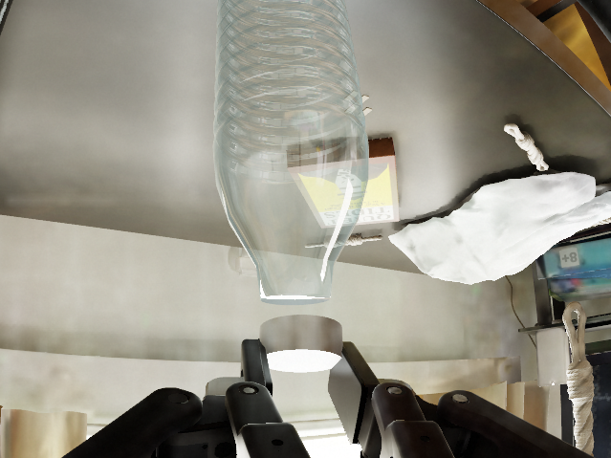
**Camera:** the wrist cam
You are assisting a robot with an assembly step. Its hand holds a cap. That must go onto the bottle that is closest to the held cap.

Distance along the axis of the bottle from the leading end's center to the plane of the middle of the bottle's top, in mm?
10 mm
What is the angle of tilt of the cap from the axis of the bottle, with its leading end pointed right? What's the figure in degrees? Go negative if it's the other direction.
1
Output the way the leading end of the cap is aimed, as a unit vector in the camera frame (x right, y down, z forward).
[0.06, -0.89, 0.46]
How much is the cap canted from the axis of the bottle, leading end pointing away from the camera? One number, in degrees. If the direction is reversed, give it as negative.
13
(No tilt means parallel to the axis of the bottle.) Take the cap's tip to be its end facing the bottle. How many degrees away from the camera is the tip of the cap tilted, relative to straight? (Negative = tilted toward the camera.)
13°
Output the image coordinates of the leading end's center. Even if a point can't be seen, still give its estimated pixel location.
(300, 329)
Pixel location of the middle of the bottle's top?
(295, 299)
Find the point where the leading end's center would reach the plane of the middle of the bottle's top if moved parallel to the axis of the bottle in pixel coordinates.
(300, 301)
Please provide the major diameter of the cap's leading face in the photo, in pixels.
83 px
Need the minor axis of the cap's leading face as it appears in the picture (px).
27 px
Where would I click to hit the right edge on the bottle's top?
(331, 298)
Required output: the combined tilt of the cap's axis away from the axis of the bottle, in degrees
13°
